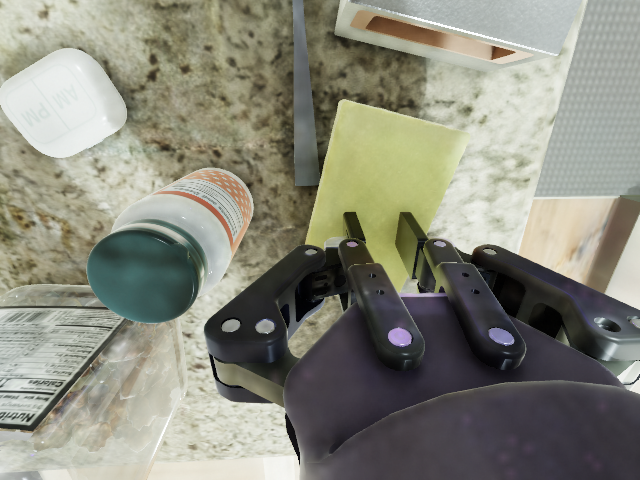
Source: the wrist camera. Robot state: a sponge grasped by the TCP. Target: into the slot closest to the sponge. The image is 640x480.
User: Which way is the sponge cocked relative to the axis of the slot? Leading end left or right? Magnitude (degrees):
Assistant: 4° right
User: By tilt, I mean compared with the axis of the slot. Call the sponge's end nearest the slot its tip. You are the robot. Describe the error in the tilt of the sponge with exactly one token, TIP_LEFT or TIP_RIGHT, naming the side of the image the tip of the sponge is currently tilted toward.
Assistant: TIP_RIGHT
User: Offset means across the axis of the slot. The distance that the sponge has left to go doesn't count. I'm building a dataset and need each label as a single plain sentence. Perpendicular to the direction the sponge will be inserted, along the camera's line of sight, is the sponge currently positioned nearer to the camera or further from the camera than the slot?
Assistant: It is positioned nearer to the camera.
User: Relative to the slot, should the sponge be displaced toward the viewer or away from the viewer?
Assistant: Away from the viewer
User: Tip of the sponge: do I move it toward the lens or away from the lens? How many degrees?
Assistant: Away from the lens, 5°
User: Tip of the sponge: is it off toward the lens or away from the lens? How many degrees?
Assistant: Toward the lens, 5°
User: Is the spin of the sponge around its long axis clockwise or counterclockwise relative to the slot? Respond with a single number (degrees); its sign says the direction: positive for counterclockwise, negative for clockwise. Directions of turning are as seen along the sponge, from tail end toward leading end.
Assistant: 1
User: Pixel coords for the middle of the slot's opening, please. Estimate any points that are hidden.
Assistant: [438, 39]
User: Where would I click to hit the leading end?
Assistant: [405, 115]
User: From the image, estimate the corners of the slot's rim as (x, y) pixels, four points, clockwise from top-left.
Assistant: [374, 14], [519, 52], [491, 60], [364, 28]
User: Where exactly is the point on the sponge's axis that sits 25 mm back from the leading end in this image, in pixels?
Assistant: [388, 162]
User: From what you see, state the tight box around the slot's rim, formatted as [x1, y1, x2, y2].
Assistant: [364, 14, 519, 60]
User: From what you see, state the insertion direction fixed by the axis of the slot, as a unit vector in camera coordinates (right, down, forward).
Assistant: [0.19, -0.91, -0.37]
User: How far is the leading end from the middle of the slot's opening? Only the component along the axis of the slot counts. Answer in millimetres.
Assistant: 35.5 mm
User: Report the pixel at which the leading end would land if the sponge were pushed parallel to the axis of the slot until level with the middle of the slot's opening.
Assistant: [427, 35]
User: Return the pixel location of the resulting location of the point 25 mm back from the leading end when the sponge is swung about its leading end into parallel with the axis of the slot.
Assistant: [391, 163]
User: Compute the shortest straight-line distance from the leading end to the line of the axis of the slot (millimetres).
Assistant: 7.5
